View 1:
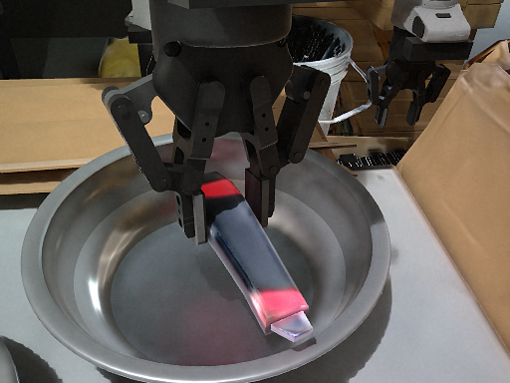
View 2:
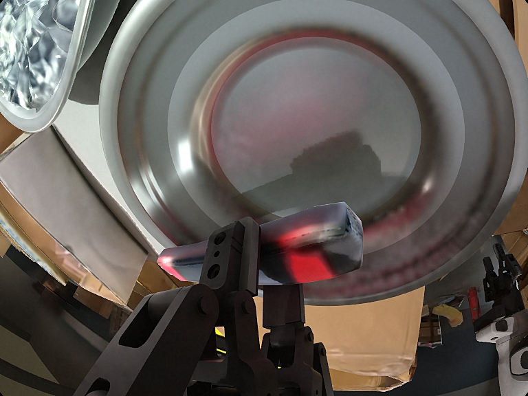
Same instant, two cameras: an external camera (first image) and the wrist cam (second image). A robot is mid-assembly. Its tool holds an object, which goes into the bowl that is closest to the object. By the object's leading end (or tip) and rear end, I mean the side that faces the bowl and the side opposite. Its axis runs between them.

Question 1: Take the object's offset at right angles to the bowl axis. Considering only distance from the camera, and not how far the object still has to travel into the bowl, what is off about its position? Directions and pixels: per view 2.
It is too far from the camera

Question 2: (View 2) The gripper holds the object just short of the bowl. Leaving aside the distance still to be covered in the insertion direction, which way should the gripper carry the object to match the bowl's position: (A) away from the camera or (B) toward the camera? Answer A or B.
B

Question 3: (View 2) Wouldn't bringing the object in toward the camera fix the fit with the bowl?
Yes

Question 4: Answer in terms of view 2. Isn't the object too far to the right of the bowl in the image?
No
